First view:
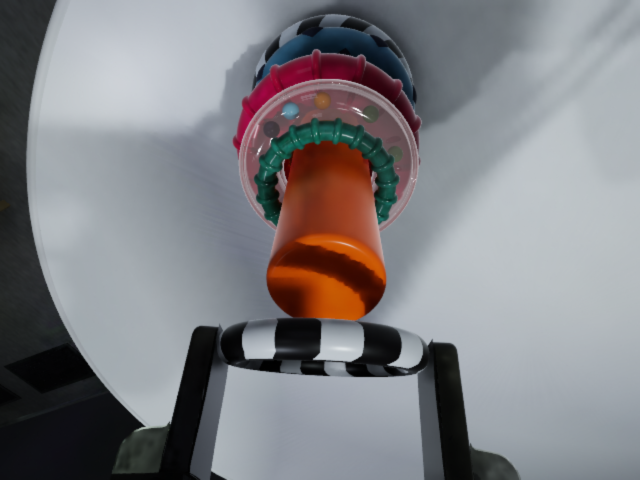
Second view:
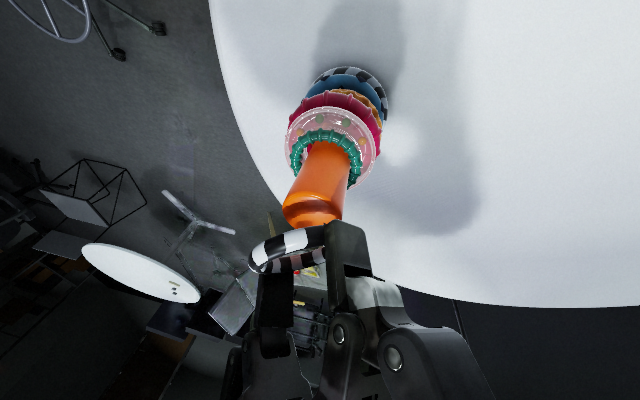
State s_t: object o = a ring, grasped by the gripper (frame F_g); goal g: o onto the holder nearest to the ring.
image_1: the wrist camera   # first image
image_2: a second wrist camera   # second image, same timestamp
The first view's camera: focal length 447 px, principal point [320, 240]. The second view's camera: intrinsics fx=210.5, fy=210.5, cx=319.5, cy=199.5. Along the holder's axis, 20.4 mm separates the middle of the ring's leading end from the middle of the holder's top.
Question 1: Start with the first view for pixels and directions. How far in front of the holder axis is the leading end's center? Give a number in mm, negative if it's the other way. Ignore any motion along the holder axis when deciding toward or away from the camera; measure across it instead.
0.2
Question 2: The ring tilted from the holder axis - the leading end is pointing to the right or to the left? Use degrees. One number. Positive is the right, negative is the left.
1.1
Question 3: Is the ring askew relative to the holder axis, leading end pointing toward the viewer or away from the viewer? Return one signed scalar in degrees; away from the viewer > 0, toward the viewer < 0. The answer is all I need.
-33.3
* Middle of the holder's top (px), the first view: [325, 287]
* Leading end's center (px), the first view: [324, 333]
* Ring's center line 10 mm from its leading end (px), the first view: [322, 369]
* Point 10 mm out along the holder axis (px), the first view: [325, 309]
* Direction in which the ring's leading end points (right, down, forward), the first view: [0.06, -0.93, 0.35]
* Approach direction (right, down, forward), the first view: [0.03, -0.59, 0.81]
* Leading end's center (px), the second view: [301, 242]
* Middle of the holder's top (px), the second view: [310, 217]
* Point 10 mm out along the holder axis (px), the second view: [306, 229]
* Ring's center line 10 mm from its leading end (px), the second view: [305, 259]
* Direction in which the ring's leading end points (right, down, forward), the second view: [-0.24, -0.87, 0.43]
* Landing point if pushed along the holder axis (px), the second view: [310, 217]
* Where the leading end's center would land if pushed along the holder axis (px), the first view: [325, 287]
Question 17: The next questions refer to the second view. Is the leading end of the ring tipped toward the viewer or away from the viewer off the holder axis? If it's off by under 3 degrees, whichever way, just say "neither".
Toward
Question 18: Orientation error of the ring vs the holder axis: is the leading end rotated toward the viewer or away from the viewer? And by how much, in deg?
Toward, 16.0 degrees
